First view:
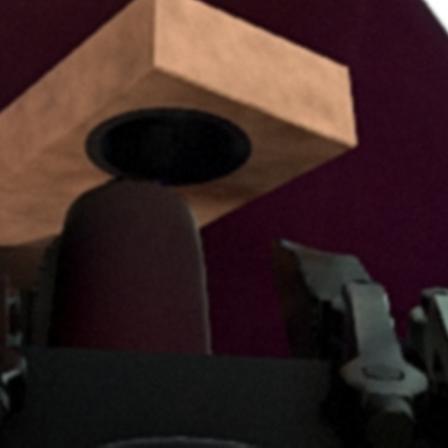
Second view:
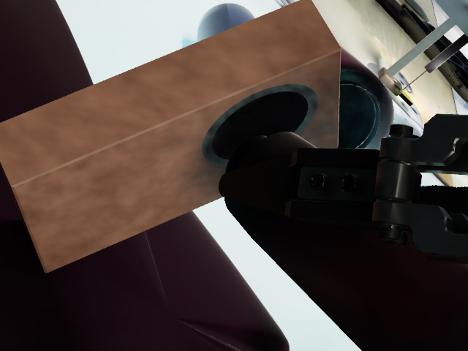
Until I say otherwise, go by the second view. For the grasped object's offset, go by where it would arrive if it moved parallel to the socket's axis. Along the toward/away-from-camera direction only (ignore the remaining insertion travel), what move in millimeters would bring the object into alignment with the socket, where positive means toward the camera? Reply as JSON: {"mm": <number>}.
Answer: {"mm": -5.7}
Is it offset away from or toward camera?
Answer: Toward
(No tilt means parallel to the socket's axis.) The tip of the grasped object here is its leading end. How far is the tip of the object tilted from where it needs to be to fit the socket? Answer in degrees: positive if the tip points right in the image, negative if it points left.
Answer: -16°
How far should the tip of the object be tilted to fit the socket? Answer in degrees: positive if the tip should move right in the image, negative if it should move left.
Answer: +16°
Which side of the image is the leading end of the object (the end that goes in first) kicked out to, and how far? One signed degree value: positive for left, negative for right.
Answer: 16°
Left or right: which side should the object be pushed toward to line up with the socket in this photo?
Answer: right
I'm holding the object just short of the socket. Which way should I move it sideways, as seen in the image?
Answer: Right.
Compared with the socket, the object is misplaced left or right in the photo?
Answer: Left
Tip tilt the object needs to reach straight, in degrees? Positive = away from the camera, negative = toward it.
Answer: -7°
